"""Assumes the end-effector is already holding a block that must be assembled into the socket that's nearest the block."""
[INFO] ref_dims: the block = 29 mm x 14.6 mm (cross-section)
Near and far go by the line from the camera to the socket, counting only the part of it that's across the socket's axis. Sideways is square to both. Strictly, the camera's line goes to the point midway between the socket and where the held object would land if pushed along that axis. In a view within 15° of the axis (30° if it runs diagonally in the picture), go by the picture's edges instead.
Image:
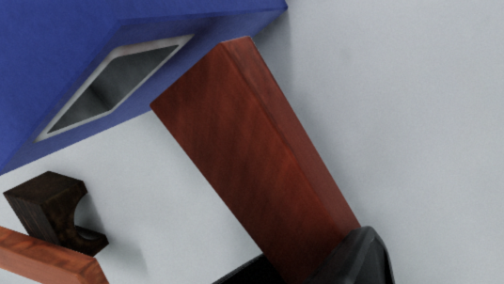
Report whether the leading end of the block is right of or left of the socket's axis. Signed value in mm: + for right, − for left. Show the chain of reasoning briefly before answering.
Leading end at [196, 70], socket at [112, 89]
Gap along the axis ≈ 5.7 mm
Pushed straight in, it lands at [182, 48]
Its miss has a component of 81.5 px right
Scale that way ≈ 4.19 px/mm
Offset = 81.5 / 4.19 = 19.5 mm
Answer: +19.5
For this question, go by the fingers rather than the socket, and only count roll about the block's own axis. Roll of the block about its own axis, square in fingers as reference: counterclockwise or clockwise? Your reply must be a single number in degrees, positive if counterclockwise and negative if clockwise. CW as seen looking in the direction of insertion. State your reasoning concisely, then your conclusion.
Across its leading end, its midline runs from [165, 97] to [235, 37]
Square in the fingers, that would run from [164, 97] to [236, 36]
So it's rolled about 1° counterclockwise
Answer: +1
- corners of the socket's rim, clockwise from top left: [114, 57], [180, 44], [110, 110], [45, 134]
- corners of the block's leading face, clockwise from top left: [146, 105], [219, 41], [250, 33], [181, 90]
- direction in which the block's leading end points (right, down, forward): [-0.51, -0.78, -0.36]
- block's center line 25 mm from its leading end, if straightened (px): [252, 153]
